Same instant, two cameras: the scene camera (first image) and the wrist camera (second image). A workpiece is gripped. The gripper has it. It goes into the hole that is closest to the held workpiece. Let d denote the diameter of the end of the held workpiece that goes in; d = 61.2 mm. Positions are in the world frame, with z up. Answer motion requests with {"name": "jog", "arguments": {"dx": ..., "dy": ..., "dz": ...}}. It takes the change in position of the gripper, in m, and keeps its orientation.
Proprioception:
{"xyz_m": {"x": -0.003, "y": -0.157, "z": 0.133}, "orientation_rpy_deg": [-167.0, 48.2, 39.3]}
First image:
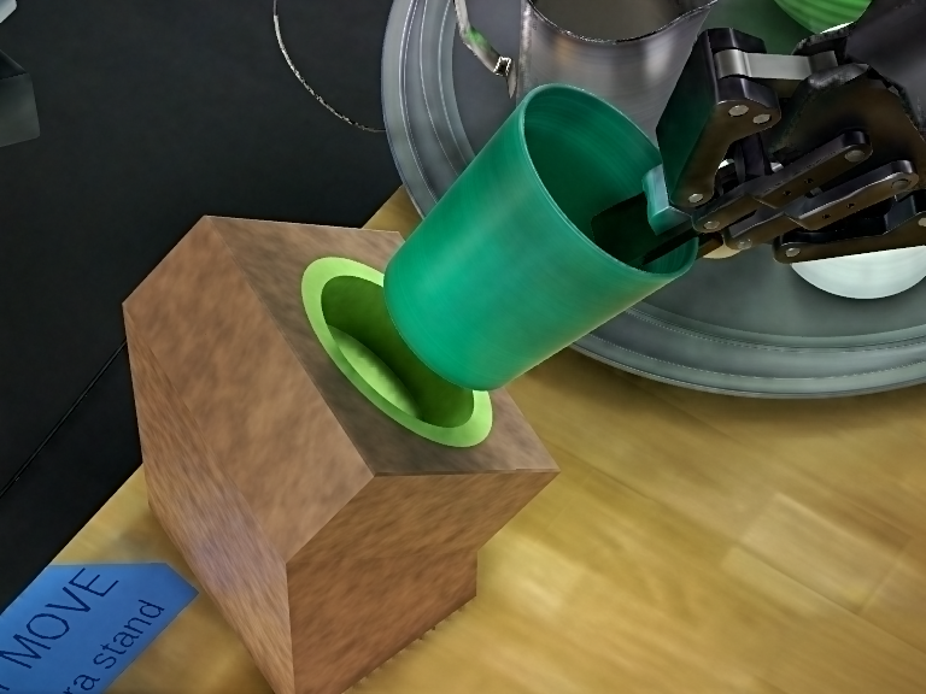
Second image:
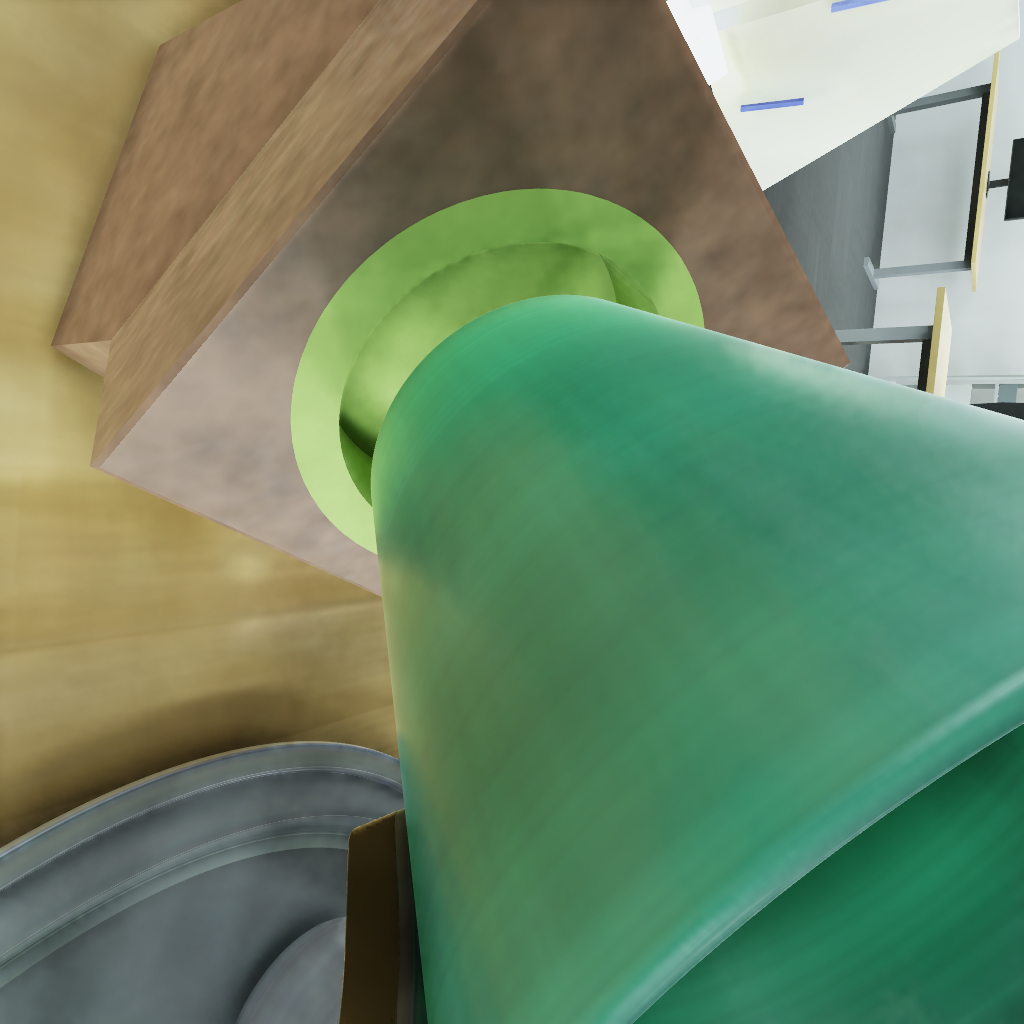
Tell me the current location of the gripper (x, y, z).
{"x": -0.003, "y": -0.157, "z": 0.133}
